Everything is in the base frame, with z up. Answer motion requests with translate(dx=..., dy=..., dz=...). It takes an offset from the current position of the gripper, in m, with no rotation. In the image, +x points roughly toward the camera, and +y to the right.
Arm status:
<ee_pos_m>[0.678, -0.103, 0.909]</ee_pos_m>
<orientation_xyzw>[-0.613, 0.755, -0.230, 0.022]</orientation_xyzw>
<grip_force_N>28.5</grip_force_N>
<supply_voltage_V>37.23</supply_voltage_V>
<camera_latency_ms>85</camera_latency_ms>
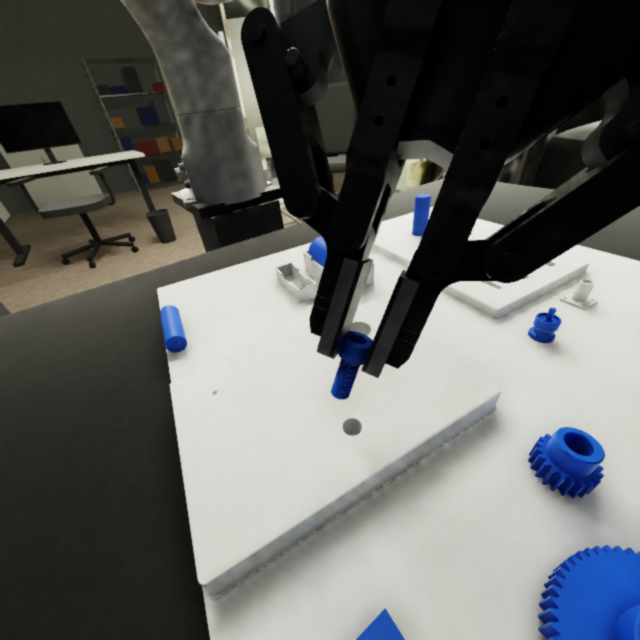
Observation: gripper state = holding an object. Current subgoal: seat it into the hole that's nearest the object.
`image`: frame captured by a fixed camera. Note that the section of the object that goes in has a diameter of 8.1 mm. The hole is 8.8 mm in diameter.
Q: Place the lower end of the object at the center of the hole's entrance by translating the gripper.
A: translate(dx=0.001, dy=0.005, dz=-0.022)
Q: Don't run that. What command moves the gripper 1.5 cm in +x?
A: translate(dx=0.015, dy=0.000, dz=0.000)
